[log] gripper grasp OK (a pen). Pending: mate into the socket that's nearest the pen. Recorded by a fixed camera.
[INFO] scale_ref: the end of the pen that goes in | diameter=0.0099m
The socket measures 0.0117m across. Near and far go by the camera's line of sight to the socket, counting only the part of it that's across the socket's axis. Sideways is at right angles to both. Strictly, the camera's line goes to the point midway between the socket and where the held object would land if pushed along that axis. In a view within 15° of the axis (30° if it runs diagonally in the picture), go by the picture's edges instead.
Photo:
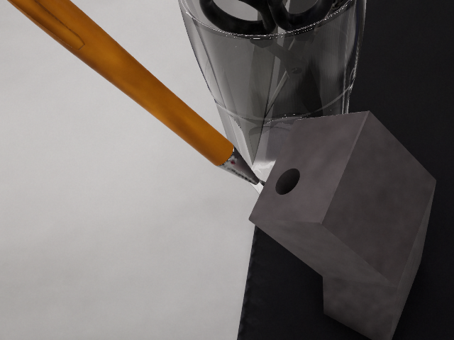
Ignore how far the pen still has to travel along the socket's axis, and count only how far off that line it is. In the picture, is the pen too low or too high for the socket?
It's too low in the picture.
